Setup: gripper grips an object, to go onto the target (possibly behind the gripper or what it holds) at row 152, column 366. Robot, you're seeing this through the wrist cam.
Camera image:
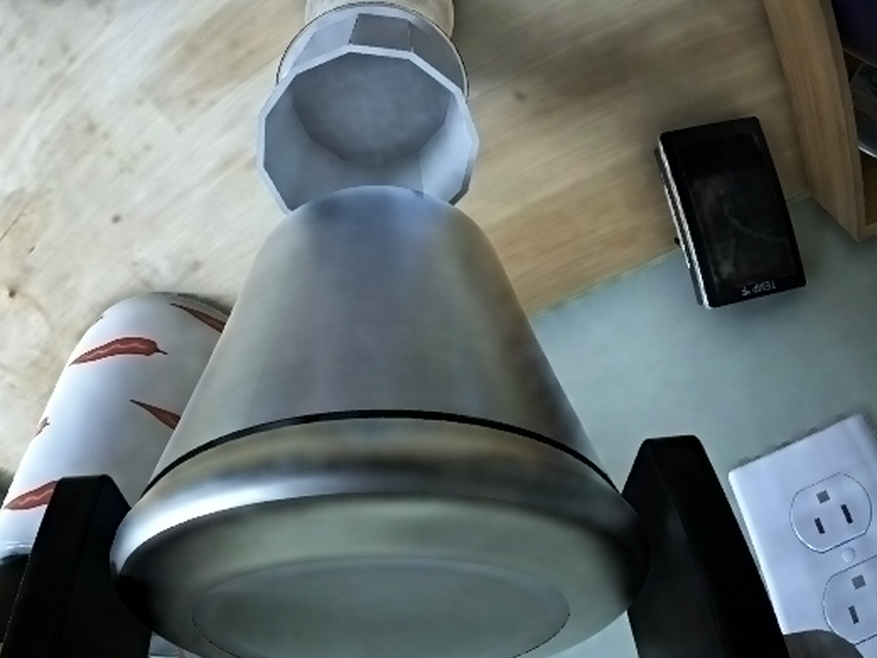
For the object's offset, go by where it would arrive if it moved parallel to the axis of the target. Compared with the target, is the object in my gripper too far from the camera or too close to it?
It's too far from the camera.
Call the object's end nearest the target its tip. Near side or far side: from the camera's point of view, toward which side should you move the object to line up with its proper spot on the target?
Near side
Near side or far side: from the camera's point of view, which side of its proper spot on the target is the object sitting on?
Far side
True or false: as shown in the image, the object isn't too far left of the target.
True
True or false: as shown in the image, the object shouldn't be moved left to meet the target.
False
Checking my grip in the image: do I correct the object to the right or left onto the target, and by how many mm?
Left, 3.3 mm
